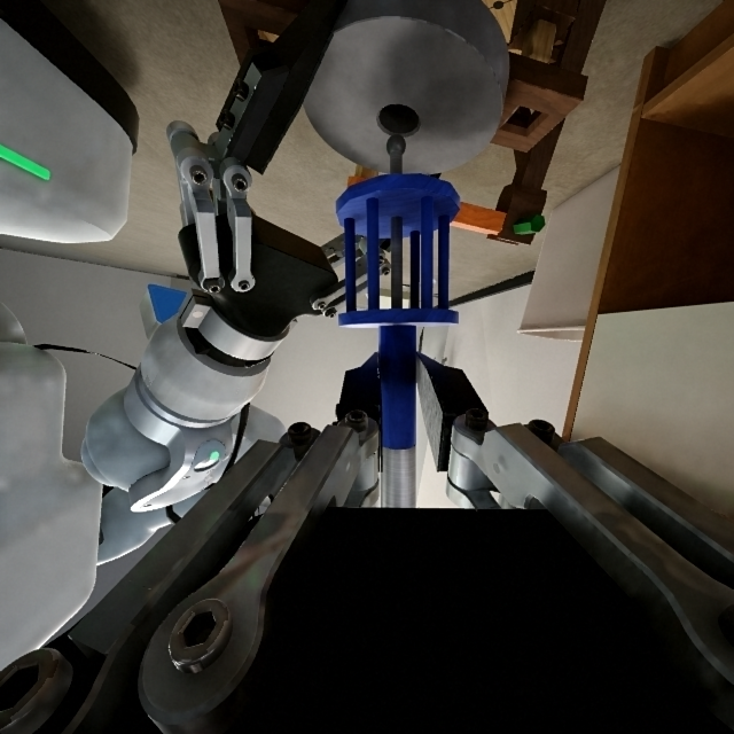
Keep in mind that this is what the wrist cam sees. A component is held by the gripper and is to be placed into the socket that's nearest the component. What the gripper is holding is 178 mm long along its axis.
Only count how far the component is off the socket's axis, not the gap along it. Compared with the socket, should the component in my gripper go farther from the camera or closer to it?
It should go farther from the camera.
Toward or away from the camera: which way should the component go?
Away from the camera
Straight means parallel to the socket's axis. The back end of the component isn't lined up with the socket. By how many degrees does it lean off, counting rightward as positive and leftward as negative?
+10°
